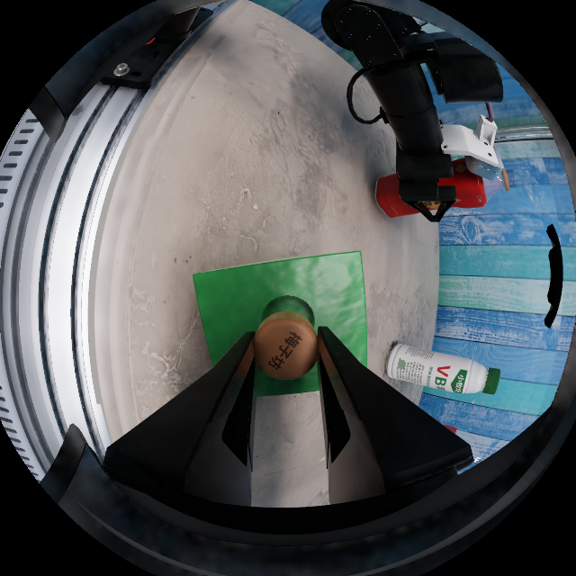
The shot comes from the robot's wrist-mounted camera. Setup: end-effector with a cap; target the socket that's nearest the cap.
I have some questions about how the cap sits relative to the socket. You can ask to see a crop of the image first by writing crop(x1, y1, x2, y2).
crop(220, 280, 340, 400)
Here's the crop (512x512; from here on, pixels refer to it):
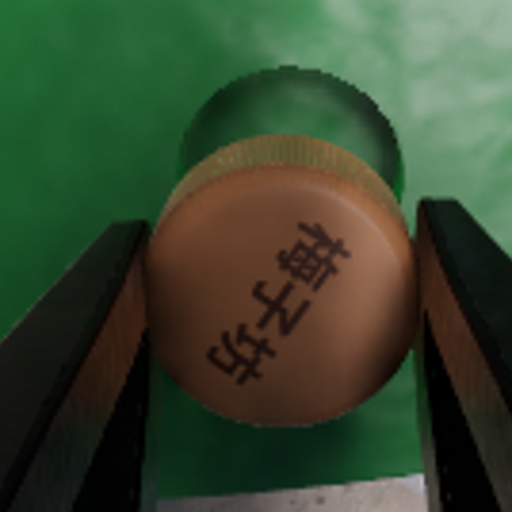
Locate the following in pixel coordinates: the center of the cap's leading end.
(282, 259)
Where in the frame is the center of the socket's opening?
(289, 180)
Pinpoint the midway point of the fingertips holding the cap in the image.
(280, 254)
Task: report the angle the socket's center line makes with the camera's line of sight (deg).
18 degrees
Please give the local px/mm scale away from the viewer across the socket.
6.8
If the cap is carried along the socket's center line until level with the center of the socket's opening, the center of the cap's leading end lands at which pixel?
(286, 195)
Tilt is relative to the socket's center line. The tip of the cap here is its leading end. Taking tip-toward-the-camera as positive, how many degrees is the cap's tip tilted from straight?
-4 degrees
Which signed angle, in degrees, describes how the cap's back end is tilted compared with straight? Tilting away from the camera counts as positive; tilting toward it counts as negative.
-4°
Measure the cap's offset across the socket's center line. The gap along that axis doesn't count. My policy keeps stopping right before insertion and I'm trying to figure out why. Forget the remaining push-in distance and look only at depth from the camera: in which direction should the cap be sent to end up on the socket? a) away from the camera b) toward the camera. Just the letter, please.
b
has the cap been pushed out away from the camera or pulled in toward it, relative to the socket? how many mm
pushed out away from the camera, 2 mm
